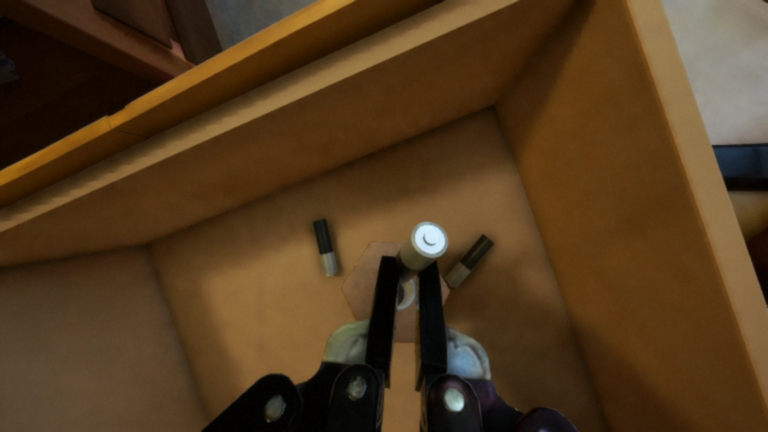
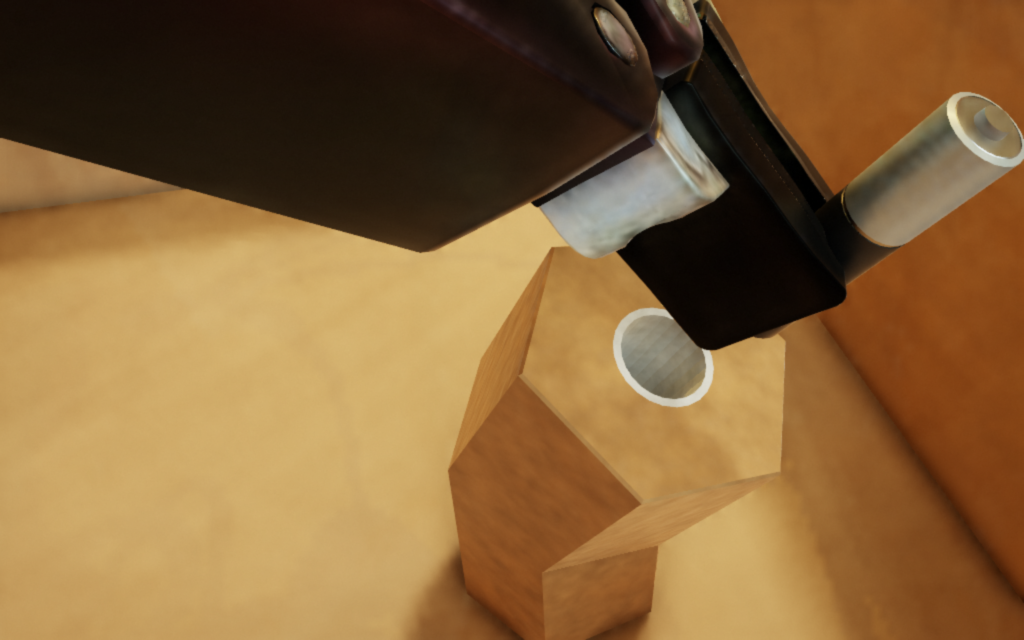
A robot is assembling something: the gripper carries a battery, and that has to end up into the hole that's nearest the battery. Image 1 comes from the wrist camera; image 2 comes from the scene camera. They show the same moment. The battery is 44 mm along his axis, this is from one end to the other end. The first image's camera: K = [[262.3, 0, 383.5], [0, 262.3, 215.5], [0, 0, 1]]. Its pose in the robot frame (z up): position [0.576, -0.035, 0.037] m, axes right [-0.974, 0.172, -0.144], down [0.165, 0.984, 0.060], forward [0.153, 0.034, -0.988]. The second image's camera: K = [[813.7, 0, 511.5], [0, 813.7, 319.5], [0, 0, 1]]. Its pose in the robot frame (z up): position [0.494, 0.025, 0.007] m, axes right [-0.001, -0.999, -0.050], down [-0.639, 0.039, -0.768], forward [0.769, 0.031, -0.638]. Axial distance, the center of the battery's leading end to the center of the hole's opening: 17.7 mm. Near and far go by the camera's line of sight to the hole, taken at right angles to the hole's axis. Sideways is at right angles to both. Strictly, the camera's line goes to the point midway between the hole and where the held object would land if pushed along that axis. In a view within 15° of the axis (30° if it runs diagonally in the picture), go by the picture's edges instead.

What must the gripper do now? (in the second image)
Tilt the battery's tail end 3° toward the top of the picture, pivoting on its leading end. Shift the battery 4 mm toward the top of the picture and 4 mm toward the viewer. Then push it straight in.
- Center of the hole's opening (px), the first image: [396, 289]
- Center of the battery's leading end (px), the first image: [400, 271]
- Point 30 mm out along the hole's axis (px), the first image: [409, 281]
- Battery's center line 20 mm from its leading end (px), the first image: [411, 259]
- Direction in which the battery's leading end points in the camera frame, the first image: [-0.14, 0.40, 0.91]
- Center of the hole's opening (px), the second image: [664, 355]
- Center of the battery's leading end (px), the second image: [753, 309]
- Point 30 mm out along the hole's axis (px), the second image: [766, 256]
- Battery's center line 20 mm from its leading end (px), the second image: [844, 238]
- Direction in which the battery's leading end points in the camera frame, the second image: [-0.36, 0.46, 0.82]
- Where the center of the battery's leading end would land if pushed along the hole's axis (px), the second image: [694, 361]
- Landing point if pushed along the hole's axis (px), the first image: [394, 277]
